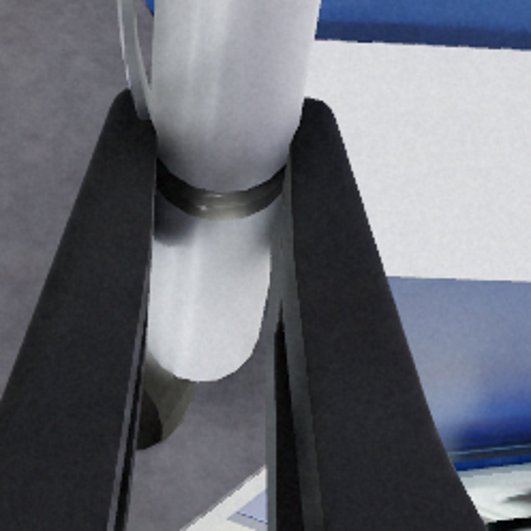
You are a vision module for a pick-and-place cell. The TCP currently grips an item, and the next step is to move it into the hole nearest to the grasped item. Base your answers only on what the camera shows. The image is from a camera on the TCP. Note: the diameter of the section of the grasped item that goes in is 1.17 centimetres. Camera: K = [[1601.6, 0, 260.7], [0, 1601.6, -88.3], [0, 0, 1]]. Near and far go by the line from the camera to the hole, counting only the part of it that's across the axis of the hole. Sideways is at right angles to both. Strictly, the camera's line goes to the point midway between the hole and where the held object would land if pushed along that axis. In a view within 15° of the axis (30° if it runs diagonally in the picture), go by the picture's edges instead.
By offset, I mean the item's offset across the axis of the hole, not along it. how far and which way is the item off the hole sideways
4.3 mm right

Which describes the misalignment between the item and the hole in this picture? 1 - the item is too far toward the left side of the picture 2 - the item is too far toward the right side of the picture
2

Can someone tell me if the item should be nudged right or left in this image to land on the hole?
It should be nudged left.

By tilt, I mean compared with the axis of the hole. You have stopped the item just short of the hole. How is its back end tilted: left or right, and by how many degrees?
Left, 9°

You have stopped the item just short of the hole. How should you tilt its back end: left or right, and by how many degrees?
Right, 9°

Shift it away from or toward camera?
Toward

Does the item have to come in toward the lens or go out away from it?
in
